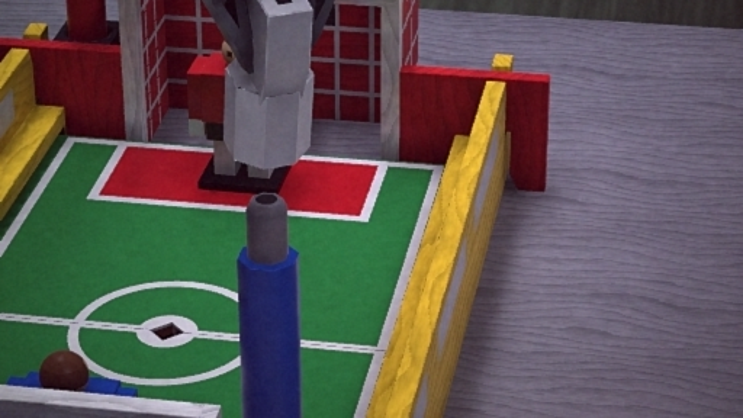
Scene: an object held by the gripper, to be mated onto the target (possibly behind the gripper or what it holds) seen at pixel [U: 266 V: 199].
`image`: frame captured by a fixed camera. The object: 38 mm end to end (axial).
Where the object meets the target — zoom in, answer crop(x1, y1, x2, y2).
crop(150, 0, 400, 250)
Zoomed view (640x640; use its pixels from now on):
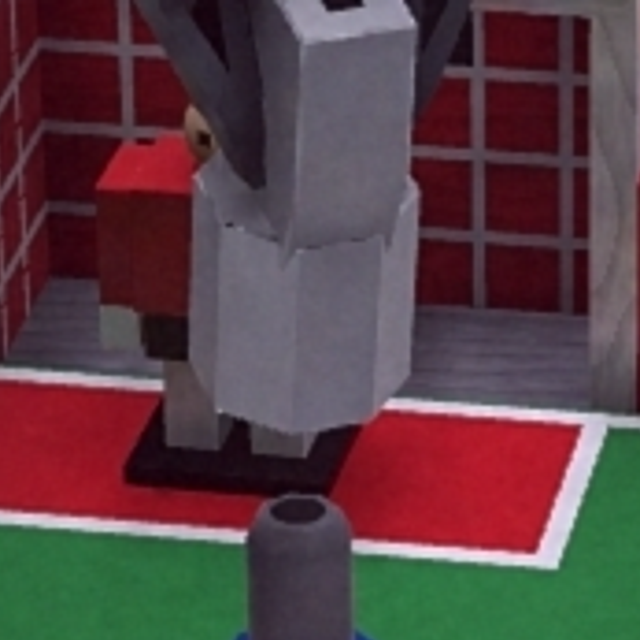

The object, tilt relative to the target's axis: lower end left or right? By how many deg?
left, 3 degrees

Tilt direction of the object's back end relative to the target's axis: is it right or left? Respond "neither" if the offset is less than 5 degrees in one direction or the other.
neither

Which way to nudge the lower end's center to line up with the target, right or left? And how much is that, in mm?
left, 0.3 mm

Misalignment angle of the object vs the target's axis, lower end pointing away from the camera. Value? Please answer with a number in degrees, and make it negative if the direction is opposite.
10

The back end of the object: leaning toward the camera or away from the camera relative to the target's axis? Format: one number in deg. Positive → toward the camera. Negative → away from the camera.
10
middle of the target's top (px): [298, 510]
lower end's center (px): [298, 369]
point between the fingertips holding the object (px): [315, 172]
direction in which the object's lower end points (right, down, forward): [-0.06, 0.78, 0.62]
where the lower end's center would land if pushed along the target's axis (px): [302, 514]
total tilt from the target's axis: 11 degrees
